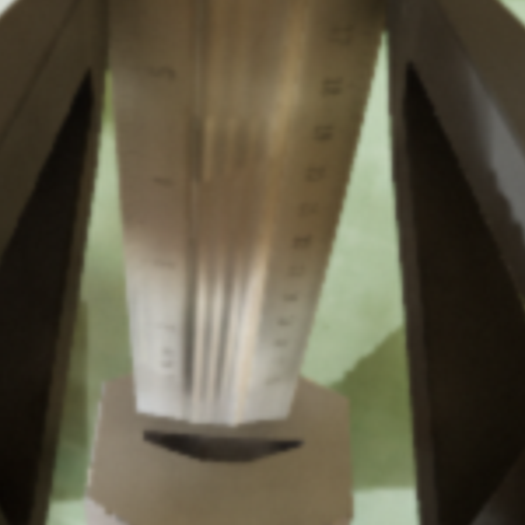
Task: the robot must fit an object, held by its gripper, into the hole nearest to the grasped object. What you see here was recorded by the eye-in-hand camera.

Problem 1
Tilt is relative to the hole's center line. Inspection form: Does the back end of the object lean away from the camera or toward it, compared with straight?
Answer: The back end leans 12° toward the camera.

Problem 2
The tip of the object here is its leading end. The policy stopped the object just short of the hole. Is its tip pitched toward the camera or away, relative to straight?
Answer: Its tip is pitched away from the camera.
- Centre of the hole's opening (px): (223, 449)
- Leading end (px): (212, 418)
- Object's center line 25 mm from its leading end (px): (216, 379)
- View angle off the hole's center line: 30 degrees
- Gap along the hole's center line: 1.5 cm
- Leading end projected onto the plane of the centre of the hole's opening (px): (208, 449)
